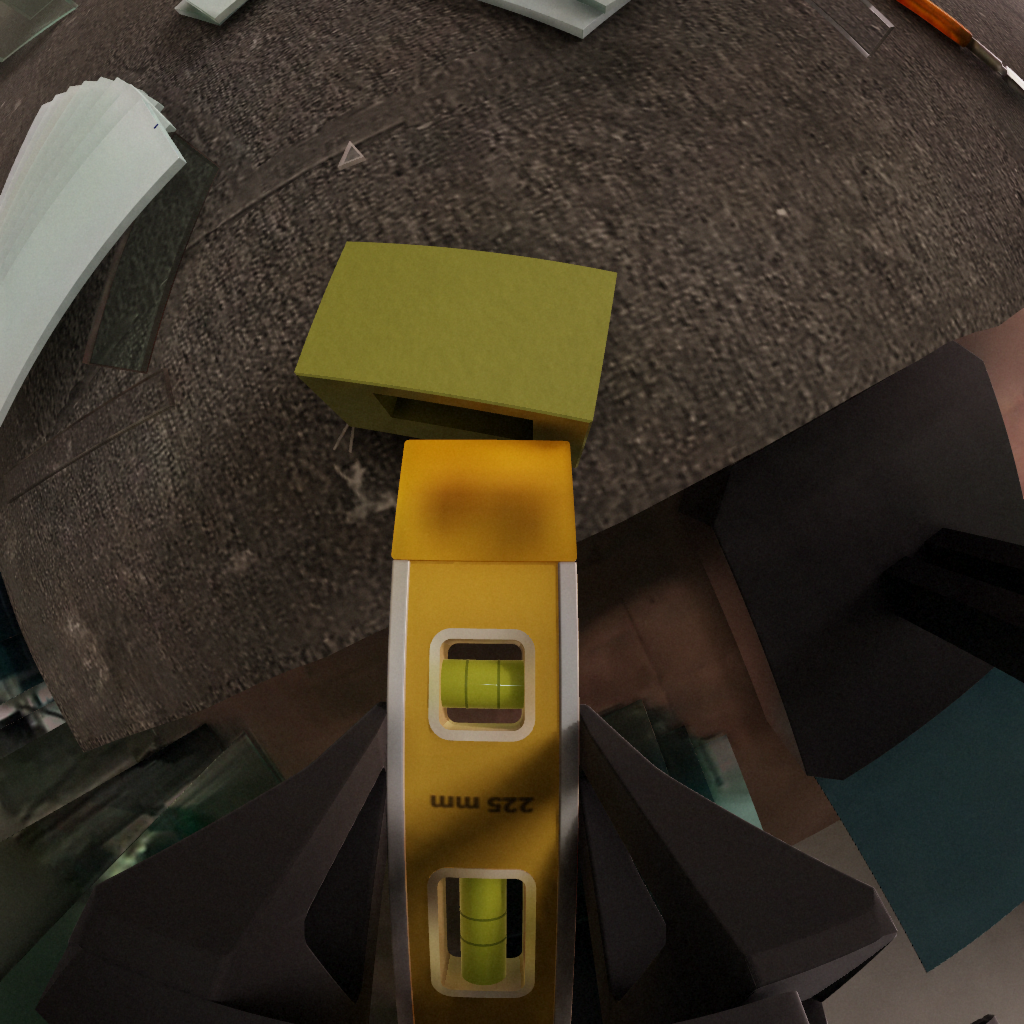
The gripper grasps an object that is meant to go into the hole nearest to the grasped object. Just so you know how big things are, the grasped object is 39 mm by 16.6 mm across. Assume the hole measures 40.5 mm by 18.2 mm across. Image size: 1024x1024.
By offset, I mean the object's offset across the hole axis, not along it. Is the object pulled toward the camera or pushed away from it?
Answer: pulled

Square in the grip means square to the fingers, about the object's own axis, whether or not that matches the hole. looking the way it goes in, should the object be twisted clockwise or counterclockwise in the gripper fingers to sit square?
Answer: clockwise

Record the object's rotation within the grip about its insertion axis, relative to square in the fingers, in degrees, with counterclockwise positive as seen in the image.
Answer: +2°

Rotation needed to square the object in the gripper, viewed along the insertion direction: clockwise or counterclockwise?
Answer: Clockwise

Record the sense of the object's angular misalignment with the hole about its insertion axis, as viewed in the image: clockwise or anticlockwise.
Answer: clockwise

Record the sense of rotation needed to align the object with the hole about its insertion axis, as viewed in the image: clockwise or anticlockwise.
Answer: anticlockwise

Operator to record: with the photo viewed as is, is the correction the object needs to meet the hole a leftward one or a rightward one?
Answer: Leftward

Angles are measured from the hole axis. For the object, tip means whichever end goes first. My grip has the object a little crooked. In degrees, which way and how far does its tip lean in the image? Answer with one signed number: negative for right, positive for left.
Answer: 10°

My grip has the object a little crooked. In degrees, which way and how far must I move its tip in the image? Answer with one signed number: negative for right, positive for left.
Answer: -10°

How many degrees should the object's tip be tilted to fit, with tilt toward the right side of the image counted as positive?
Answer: 10°

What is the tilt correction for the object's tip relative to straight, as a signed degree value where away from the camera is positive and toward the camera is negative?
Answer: -11°

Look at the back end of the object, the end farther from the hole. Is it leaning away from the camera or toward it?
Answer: Toward it
